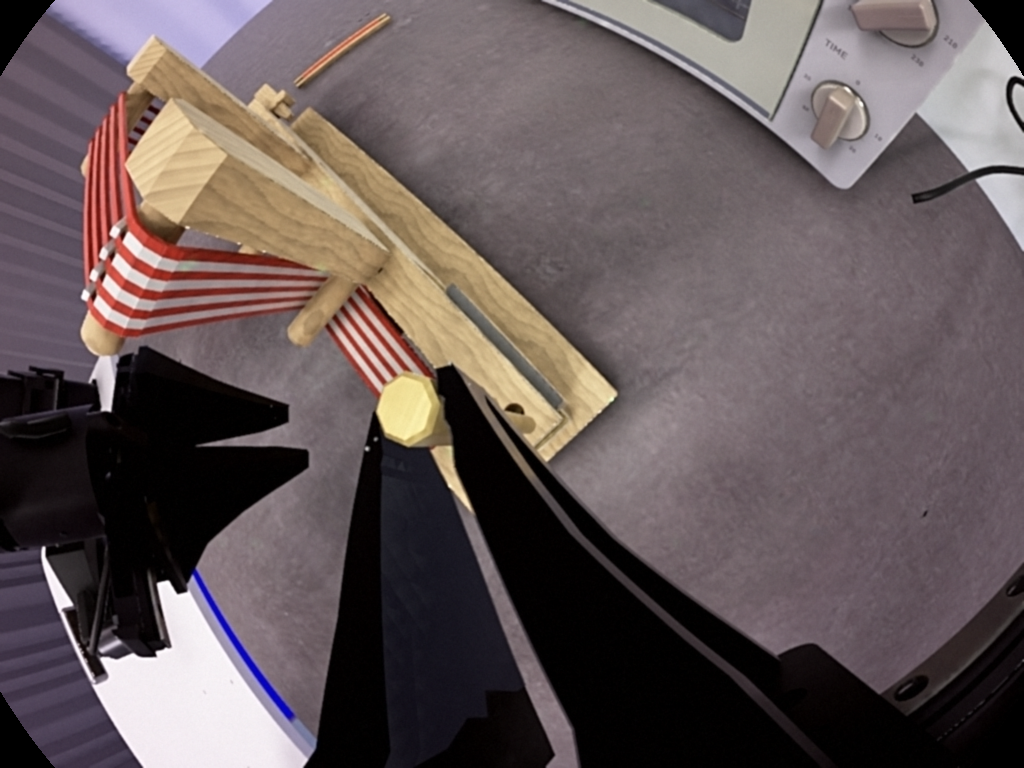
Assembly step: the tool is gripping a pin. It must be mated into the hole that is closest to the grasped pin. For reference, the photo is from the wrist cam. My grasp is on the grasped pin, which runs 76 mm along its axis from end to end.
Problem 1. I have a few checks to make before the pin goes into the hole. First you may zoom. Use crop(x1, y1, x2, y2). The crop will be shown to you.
crop(490, 340, 600, 450)
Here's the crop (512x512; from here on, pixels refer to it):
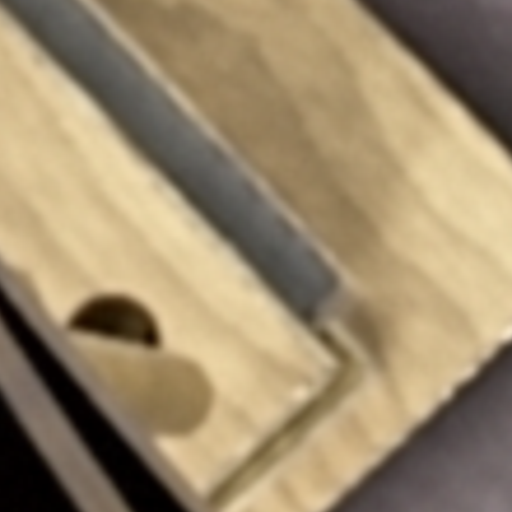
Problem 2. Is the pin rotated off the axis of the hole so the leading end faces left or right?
right
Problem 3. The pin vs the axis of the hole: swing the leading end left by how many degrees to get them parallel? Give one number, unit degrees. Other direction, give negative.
5
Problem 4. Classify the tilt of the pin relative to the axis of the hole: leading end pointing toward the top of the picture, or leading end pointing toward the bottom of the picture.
down
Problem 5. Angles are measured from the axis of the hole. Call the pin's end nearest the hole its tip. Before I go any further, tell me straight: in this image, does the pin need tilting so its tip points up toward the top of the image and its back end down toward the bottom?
Yes
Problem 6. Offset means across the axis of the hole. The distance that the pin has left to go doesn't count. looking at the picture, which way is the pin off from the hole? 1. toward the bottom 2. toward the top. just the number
1
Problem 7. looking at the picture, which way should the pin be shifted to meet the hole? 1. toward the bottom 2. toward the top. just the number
2
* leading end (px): x=177, y=397
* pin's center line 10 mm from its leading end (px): x=138, y=391
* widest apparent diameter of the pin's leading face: 84 px
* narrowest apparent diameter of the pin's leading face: 81 px
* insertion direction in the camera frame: [0.22, 0.09, 0.97]
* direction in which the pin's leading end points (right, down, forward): [0.30, 0.13, 0.95]
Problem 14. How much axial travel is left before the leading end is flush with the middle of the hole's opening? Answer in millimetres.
Can't tell exactly from nearly end-on: about 6 to 22 mm. A look from the side would help.
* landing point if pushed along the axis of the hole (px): x=202, y=396
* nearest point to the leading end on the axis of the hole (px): x=80, y=339
